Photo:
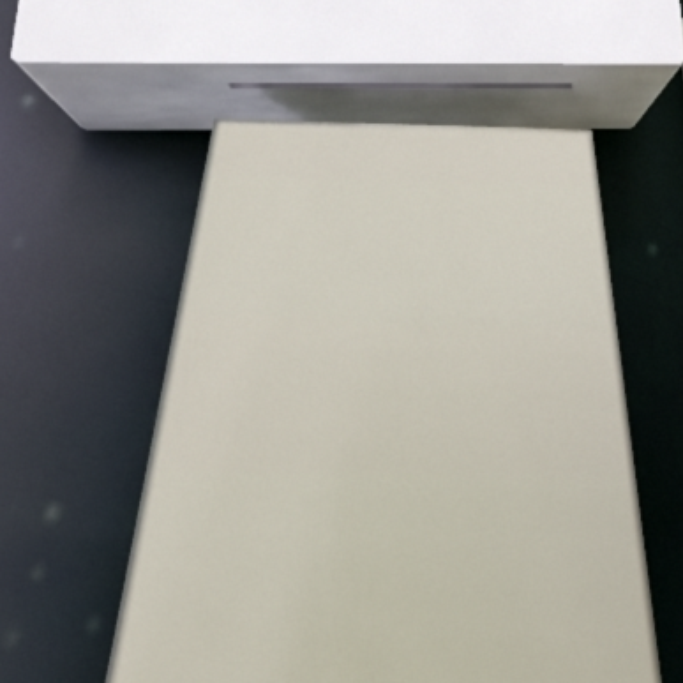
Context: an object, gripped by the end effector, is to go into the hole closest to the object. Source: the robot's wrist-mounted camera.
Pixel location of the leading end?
(405, 128)

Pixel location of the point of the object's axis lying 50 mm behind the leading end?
(393, 511)

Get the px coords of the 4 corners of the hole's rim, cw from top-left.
(227, 82), (575, 83), (572, 88), (230, 88)

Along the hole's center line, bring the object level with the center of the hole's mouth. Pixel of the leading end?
(405, 59)

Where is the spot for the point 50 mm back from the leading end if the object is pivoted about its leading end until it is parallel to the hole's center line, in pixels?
(405, 531)

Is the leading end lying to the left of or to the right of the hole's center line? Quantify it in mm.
Right, 0.3 mm

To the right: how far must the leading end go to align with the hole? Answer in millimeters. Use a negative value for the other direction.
-0.3

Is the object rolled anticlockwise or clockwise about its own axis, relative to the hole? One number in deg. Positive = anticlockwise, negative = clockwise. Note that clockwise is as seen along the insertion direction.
-1

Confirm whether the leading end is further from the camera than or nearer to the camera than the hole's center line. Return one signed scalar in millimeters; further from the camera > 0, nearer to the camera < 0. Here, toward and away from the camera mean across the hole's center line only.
-11.6

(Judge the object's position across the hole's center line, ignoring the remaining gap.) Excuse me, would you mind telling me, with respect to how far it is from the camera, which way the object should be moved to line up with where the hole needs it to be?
Farther from the camera

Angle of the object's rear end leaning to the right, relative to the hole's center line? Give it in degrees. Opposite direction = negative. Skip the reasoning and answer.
-1

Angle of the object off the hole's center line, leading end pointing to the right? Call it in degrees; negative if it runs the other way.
1

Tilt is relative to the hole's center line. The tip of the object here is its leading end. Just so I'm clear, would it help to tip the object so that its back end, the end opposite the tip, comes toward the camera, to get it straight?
No
